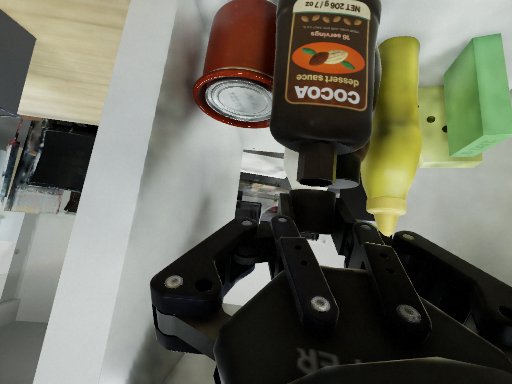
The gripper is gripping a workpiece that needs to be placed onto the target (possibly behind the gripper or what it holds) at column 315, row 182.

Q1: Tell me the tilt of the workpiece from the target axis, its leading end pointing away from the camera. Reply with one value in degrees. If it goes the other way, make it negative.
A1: -4
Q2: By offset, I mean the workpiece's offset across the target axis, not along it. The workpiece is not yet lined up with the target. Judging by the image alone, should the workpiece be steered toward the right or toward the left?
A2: Toward the right
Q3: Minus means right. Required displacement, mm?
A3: -1.7 mm
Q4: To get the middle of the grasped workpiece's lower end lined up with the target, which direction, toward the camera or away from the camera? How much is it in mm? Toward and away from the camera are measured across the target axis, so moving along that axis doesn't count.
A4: Can't tell exactly from this view: probably between 4.0 mm toward and 8.0 mm away. A closer look or another angle would help.
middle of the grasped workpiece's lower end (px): (312, 192)
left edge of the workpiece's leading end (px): (288, 190)
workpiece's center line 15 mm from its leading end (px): (310, 214)
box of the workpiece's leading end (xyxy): [289, 188, 336, 195]
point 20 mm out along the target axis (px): (313, 212)
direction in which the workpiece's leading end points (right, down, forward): [0.09, -0.99, 0.11]
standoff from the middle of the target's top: 6.4 mm
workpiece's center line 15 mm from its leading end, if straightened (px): (310, 214)
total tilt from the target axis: 4°
